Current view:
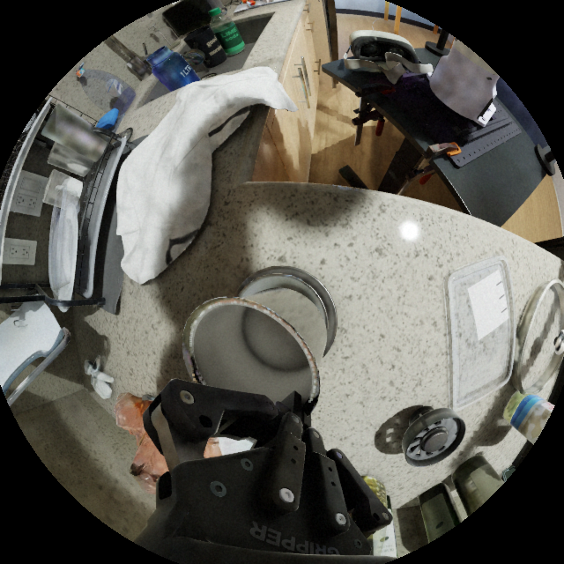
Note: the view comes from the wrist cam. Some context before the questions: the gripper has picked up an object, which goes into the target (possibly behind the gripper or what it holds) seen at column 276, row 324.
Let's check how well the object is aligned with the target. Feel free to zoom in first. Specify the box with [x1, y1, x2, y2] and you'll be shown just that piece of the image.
[190, 210, 390, 410]
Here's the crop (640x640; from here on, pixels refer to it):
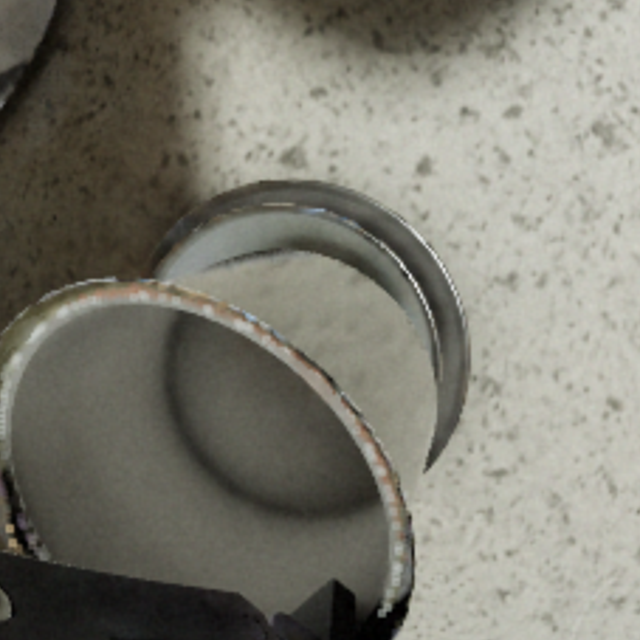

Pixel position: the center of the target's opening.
x=276, y=367

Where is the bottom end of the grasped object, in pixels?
x=292, y=391

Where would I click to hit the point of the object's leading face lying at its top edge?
x=285, y=250

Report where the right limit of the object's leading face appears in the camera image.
x=435, y=403

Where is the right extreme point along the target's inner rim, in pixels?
x=434, y=372

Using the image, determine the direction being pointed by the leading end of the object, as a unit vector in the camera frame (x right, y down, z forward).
[0.33, -0.14, 0.93]

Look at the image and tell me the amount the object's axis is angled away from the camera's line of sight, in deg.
29°

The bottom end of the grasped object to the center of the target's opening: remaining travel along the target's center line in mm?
Unclear at this size: probably 13 to 37 mm. A closer look would help.

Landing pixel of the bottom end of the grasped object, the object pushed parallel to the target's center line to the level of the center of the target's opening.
x=307, y=375

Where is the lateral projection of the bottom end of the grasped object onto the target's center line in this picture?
x=258, y=381

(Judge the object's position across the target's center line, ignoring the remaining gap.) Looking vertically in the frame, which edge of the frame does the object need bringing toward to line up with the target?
The top edge

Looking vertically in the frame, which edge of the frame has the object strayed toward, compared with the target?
The bottom edge

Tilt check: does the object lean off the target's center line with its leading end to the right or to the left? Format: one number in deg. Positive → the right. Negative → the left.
+7

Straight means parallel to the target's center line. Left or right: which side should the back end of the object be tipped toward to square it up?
Right

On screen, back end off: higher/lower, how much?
Lower, 8°
